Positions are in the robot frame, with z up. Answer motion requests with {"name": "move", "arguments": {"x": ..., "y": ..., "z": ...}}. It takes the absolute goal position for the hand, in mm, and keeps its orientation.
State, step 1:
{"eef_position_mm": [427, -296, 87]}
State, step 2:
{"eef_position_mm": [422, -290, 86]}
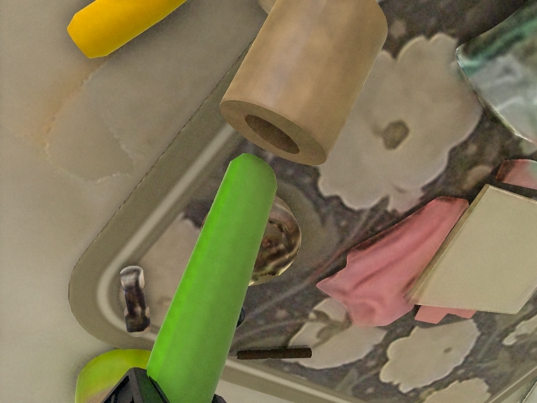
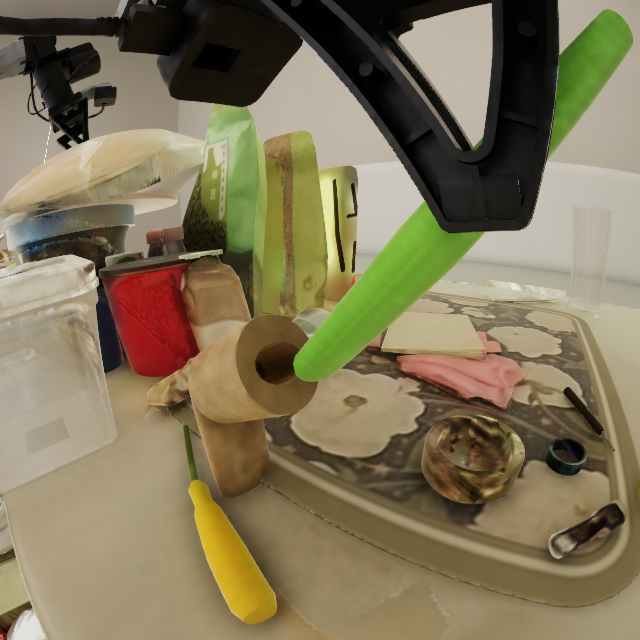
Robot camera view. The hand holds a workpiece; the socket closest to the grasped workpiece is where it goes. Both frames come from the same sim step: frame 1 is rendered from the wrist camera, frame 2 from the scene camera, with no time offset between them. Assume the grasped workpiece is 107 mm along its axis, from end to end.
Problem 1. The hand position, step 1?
[427, -296, 87]
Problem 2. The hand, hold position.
{"name": "move", "arguments": {"x": 422, "y": -290, "z": 86}}
